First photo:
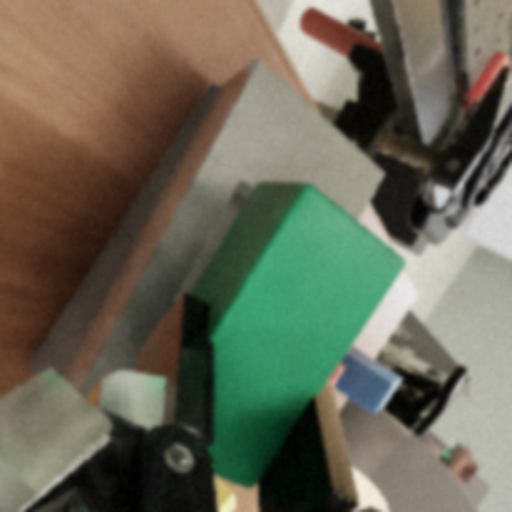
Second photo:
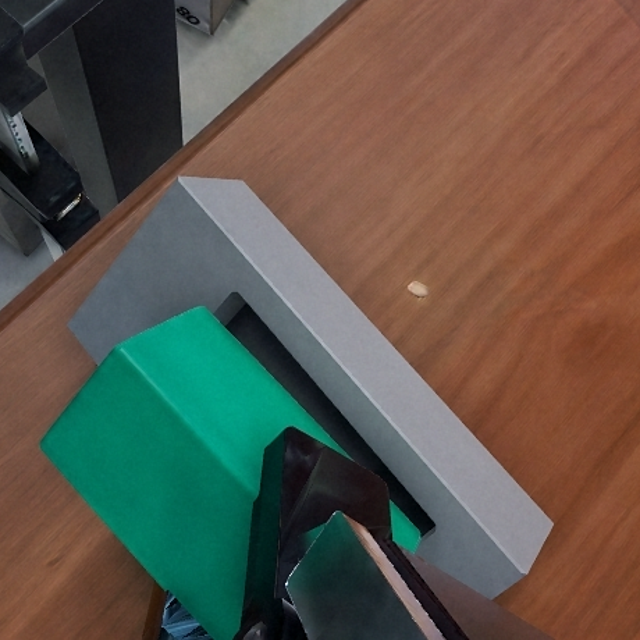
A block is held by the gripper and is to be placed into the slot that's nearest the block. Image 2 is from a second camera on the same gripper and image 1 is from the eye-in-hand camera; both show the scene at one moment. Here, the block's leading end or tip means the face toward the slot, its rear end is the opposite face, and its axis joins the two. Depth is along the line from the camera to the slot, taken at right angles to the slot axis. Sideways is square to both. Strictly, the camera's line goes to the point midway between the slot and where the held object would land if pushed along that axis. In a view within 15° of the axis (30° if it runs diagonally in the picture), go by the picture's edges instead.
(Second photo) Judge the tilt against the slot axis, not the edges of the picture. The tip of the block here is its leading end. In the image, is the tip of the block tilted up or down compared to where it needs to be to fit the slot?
up
